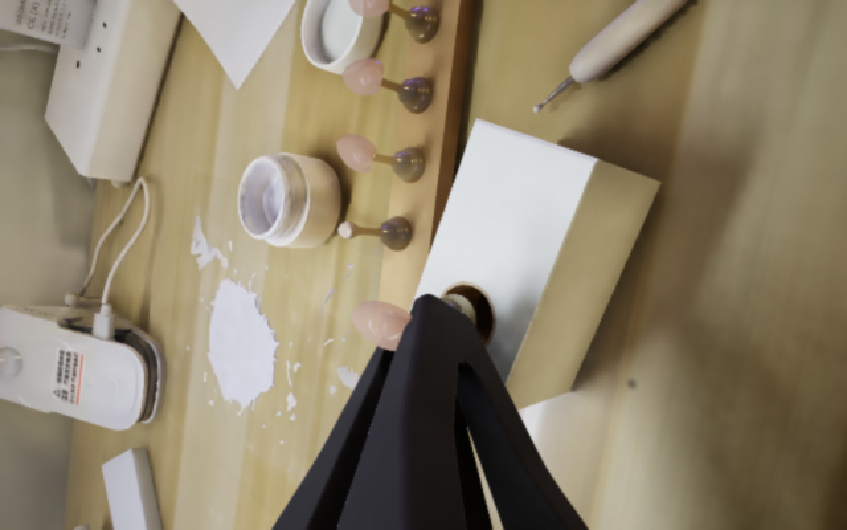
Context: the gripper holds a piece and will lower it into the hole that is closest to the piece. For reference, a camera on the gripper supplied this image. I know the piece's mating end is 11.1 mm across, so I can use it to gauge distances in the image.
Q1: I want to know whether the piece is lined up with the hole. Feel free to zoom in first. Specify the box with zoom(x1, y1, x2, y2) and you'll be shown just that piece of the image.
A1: zoom(350, 210, 590, 450)
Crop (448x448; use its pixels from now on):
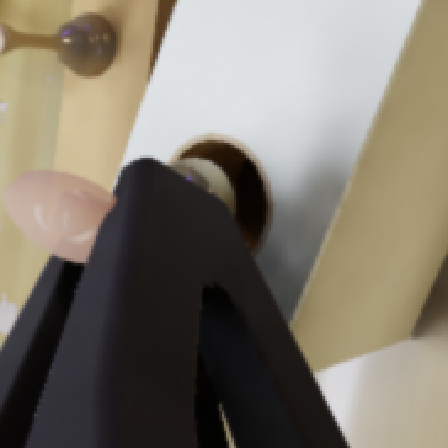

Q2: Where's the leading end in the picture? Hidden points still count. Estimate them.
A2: [197, 204]

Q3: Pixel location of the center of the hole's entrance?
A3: [213, 203]

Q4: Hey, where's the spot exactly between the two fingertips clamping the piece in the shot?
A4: [149, 202]

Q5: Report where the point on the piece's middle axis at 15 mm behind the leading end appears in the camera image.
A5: [121, 212]

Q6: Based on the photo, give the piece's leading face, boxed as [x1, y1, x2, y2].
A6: [159, 158, 237, 251]

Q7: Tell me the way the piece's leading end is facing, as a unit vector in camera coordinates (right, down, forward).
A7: [0.60, 0.02, 0.80]

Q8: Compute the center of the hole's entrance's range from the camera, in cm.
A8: 13.2 cm

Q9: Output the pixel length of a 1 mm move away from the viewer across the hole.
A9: 6.6

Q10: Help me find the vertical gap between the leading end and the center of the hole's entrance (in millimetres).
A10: 3.9

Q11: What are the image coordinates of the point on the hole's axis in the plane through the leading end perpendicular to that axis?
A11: [194, 205]

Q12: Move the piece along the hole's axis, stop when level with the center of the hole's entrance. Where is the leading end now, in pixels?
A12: [216, 202]

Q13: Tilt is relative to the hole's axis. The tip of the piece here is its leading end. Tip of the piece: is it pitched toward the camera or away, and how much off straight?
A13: Away, 4°
